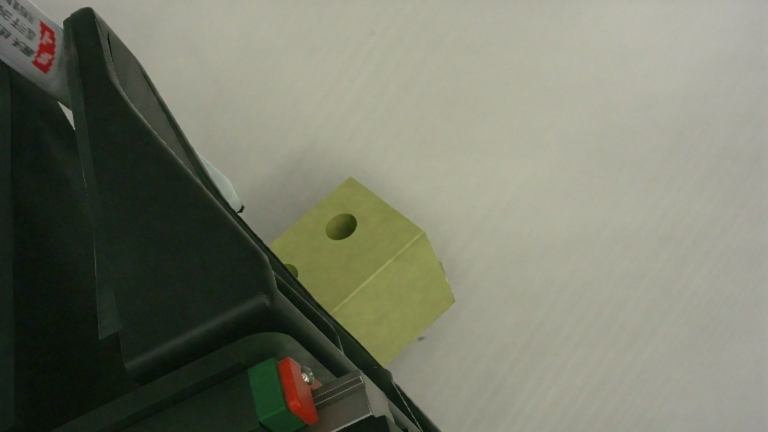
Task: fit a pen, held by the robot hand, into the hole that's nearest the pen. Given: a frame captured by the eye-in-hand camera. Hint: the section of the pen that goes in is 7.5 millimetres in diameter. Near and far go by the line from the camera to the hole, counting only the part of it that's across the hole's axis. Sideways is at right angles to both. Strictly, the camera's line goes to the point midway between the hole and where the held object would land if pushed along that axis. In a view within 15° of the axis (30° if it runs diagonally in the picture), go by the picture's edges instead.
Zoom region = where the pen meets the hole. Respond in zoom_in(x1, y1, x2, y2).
zoom_in(200, 170, 370, 340)
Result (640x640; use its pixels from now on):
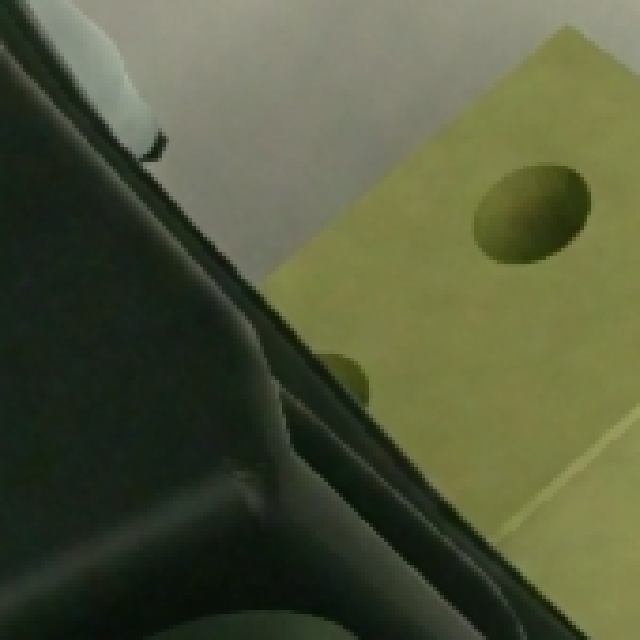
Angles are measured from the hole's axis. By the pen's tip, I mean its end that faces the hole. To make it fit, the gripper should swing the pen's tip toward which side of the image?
Left
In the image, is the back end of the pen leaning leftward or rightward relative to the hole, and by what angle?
Leftward, 10°
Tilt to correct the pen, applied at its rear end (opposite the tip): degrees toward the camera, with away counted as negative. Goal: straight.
-14°
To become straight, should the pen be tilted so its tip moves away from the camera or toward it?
It should be tilted so its tip moves toward the camera.
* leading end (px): (154, 153)
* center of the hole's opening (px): (309, 405)
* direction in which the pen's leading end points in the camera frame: [0.30, 0.35, 0.89]
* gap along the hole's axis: 29.2 mm
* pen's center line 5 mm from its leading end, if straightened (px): (123, 106)
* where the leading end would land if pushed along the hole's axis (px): (318, 400)
